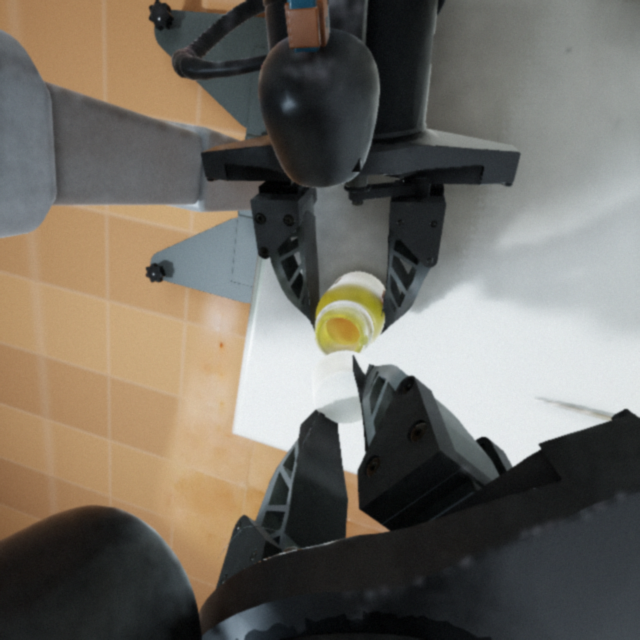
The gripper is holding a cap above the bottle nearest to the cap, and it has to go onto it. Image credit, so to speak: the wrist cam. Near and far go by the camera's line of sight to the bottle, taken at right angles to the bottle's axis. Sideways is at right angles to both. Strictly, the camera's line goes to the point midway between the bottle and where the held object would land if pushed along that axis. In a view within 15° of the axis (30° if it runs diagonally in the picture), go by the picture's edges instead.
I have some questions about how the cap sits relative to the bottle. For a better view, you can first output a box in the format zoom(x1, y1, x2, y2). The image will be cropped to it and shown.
zoom(250, 270, 420, 440)
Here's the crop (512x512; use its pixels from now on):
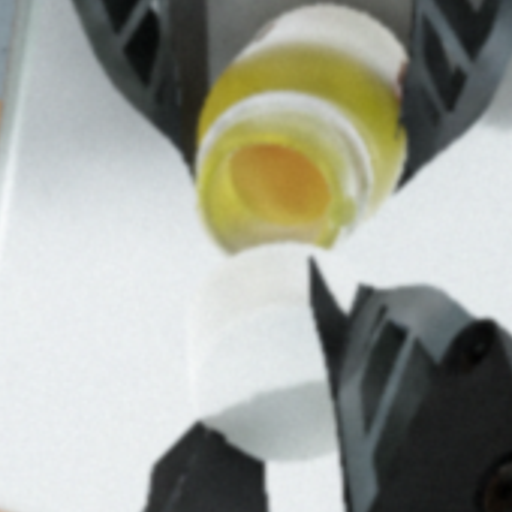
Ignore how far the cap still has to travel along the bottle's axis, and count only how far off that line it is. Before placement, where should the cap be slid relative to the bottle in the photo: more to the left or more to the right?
It should be slid more to the left.
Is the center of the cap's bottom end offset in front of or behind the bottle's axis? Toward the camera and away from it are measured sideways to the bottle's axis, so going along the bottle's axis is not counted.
behind
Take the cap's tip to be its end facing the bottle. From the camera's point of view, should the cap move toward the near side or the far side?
Toward the near side.
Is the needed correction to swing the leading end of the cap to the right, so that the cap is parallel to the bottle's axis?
yes
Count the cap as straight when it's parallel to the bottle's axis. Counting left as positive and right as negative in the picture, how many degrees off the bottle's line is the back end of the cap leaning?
-17°
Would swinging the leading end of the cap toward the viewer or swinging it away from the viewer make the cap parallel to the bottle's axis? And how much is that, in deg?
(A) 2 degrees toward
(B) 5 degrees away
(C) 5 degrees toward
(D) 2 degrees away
B
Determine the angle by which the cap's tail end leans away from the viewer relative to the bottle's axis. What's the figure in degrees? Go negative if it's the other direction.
5
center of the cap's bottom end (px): (281, 322)
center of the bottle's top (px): (273, 206)
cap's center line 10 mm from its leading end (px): (287, 361)
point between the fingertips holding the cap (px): (292, 331)
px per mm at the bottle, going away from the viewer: 5.5
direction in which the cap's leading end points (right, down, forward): [-0.04, -0.47, 0.88]
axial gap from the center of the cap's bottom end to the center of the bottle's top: 10.6 mm
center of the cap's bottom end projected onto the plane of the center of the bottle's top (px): (291, 295)
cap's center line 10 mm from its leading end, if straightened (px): (271, 350)
